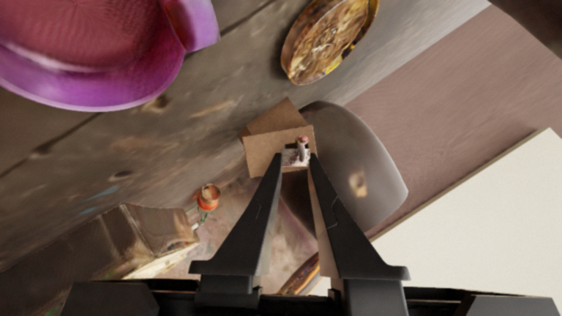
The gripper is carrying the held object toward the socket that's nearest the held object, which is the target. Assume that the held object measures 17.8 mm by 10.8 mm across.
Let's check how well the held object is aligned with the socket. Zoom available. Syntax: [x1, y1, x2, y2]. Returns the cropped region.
[240, 130, 340, 230]
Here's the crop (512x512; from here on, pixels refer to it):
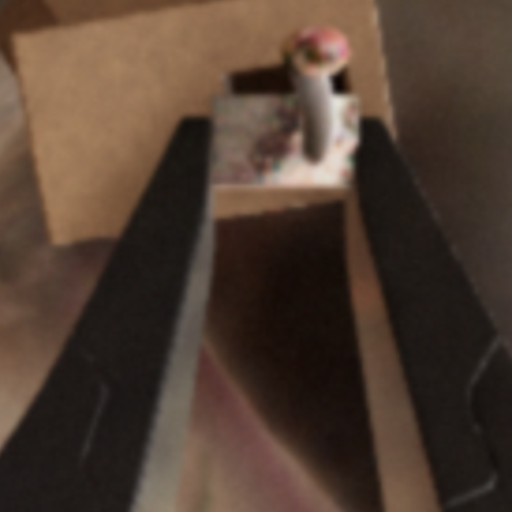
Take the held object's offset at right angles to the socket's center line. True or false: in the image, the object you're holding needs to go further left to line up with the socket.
False
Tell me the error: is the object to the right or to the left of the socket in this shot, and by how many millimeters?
To the left, 1.4 millimeters
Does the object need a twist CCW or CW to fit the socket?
It needs a 9.9° twist CCW.
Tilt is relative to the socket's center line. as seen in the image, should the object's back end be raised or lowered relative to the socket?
it should be lowered.
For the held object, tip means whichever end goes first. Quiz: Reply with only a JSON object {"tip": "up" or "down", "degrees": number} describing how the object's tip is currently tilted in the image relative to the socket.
{"tip": "down", "degrees": 12.7}
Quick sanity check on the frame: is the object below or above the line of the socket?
Below
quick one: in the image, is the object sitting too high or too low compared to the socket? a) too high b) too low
b
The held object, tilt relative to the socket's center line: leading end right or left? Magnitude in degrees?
left, 3.0°
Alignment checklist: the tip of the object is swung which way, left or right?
left
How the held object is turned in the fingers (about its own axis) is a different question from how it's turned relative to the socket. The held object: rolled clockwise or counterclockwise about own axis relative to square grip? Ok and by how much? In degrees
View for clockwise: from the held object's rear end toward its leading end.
counterclockwise, 0.1°
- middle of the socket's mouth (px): [289, 103]
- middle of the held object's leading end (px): [280, 146]
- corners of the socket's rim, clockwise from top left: [221, 74], [345, 53], [357, 131], [234, 151]
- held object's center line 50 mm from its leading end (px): [314, 100]
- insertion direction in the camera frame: [0.06, -0.14, 0.99]
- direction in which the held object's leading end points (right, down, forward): [0.01, 0.08, 1.00]
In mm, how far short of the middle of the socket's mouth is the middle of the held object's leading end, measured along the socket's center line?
Can't tell exactly from nearly end-on: probably 10 to 28 mm. A side view would help.
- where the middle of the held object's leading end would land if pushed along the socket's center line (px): [280, 122]
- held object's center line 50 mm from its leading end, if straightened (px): [282, 232]
